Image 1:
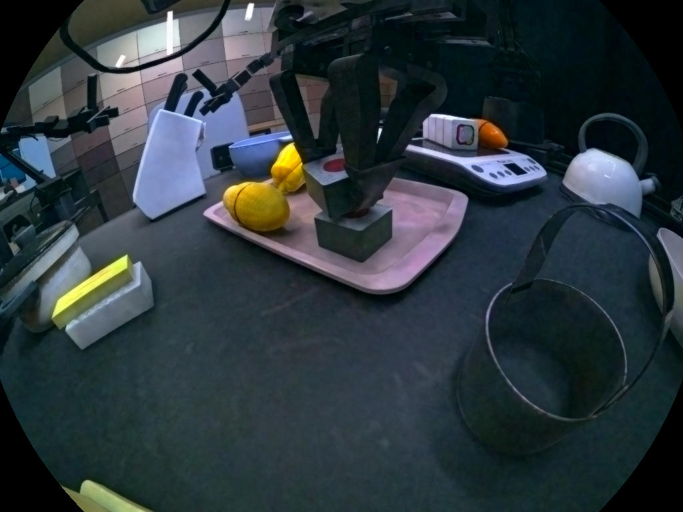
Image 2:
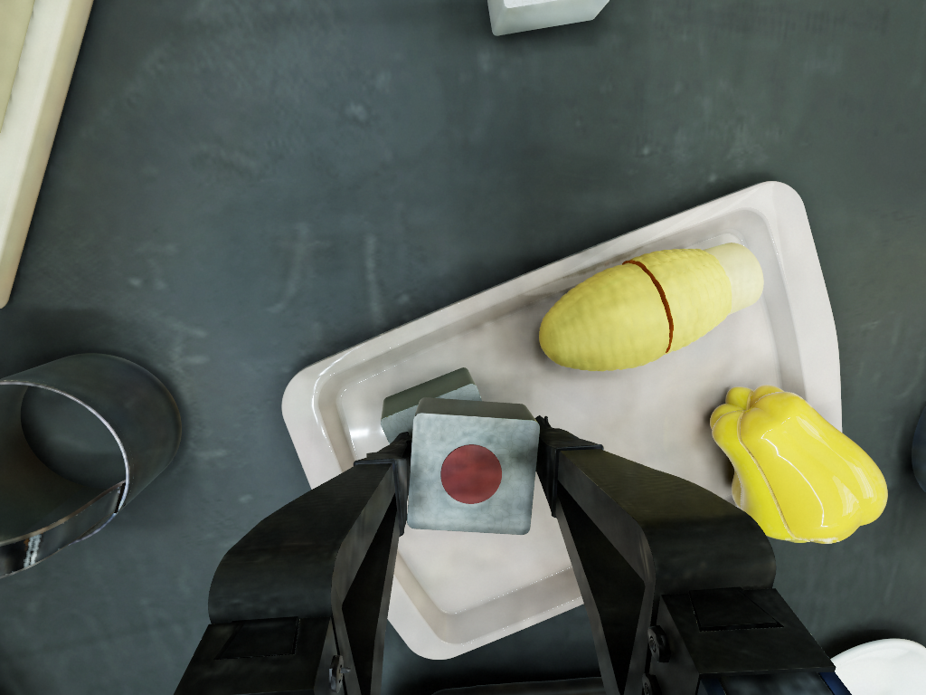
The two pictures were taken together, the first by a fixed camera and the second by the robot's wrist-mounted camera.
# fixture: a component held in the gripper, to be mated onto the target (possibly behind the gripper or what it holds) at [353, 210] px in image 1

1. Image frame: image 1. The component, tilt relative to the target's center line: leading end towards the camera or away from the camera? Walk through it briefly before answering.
If it were straight, the component would be seen about 69° from end-on
It's seen about 60° from end-on
Its tail end leans 69 - 60 = 9° towards the camera, so its leading end points away from the camera
Final answer: Away

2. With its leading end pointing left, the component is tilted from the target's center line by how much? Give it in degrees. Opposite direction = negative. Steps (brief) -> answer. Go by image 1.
Leading end at x=344, y=196
20 mm back along its center line: x=339, y=167
If it were straight, that would be at x=341, y=165
The difference has a component of 2.1 px left
At about 1.7 px/mm, that's 2.1 / 1.7 = 1.2 mm
Its tail end leans asin(1.2 / 20) = 3° that way, so its leading end points right
Final answer: -3

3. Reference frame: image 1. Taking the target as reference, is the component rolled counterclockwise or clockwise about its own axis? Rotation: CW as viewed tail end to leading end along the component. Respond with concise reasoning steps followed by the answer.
Across its leading end, its midline runs from x=318, y=206 to x=368, y=187
Matched to the target, that would run from x=325, y=210 to x=360, y=183
So it's rolled about 25° clockwise
Final answer: Clockwise

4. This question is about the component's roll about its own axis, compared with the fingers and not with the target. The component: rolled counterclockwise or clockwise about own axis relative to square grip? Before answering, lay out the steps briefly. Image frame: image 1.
Across its leading end, its midline runs from x=318, y=206 to x=368, y=187
Square in the fingers, that would run from x=319, y=207 to x=366, y=185
So it's rolled about 7° clockwise
Final answer: Clockwise

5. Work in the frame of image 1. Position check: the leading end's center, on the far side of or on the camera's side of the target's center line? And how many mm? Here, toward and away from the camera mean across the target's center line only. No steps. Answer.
6.4 mm to the far side

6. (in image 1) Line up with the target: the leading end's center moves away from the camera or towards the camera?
Towards
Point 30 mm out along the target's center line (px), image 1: x=349, y=163
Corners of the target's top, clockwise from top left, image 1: x=311, y=215, x=348, y=196, x=394, y=206, x=360, y=230
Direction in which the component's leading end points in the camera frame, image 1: [0.15, 0.72, 0.68]
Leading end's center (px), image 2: x=469, y=450
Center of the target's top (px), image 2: x=444, y=444
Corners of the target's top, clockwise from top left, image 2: x=377, y=420, x=475, y=382, x=507, y=466, x=415, y=503
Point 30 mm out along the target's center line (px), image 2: x=454, y=490
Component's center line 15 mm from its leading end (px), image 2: x=471, y=466
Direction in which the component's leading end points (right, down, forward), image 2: [-0.03, -0.11, 0.99]
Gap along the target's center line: 7.7 mm
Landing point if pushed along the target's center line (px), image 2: x=466, y=440
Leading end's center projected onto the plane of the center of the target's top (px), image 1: x=345, y=207

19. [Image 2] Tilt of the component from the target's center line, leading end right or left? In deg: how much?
4° right

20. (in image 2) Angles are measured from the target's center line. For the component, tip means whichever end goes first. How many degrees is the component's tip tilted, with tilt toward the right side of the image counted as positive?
4°
